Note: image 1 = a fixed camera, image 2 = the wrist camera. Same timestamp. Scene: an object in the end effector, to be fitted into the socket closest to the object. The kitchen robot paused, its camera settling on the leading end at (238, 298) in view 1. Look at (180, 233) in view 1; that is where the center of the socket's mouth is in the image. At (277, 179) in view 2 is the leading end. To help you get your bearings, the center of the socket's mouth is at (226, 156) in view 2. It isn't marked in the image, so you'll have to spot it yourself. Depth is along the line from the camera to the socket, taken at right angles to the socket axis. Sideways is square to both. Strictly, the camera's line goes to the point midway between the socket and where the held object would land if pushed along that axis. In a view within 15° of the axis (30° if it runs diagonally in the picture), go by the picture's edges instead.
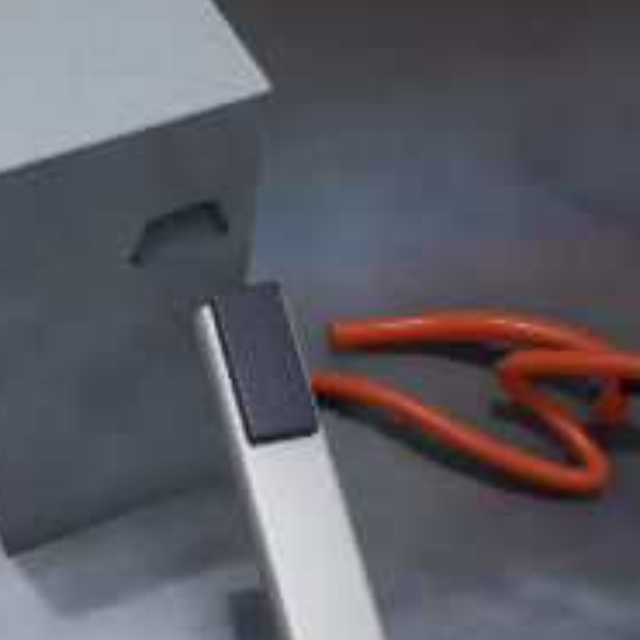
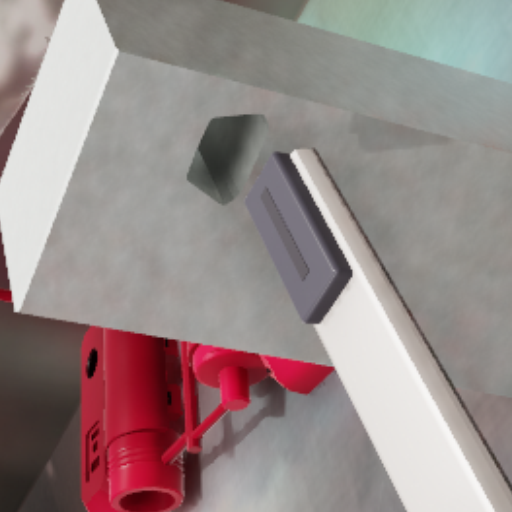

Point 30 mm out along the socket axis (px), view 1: (257, 361)
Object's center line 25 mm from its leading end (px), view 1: (275, 429)
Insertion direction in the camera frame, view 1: [-0.40, -0.80, 0.44]
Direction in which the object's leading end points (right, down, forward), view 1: [-0.22, -0.92, 0.32]
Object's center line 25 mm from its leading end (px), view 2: (334, 288)
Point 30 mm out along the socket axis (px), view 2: (272, 249)
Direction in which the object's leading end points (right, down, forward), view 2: [-0.31, -0.64, 0.70]
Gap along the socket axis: 14.1 mm
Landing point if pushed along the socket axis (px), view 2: (255, 139)
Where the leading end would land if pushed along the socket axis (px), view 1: (203, 240)

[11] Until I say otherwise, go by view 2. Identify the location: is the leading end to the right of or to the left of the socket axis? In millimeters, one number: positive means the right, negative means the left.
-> 6.0

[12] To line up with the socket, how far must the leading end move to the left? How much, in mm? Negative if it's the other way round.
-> 6.0

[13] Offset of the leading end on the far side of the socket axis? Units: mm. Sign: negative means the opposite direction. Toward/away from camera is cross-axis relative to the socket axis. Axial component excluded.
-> -0.3

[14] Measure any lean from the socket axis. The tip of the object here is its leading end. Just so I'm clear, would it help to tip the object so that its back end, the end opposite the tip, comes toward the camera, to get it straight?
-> Yes

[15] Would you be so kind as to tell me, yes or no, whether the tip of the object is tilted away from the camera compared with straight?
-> No
